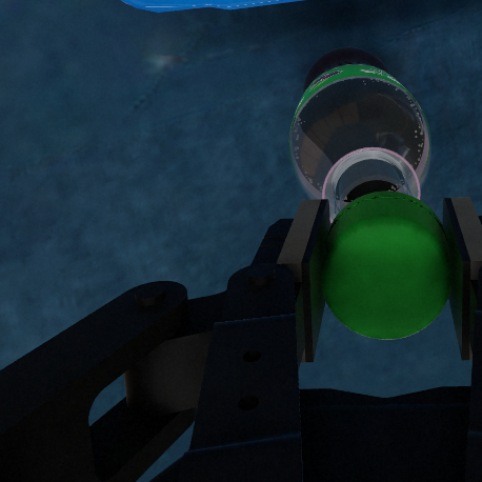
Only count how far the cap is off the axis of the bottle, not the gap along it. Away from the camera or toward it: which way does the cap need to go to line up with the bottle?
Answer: away

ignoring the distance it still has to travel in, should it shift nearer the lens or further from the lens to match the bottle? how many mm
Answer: further from the lens, 4.0 mm

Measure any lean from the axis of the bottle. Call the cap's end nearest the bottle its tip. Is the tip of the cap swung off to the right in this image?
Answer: Yes.

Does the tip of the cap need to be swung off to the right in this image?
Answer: No.
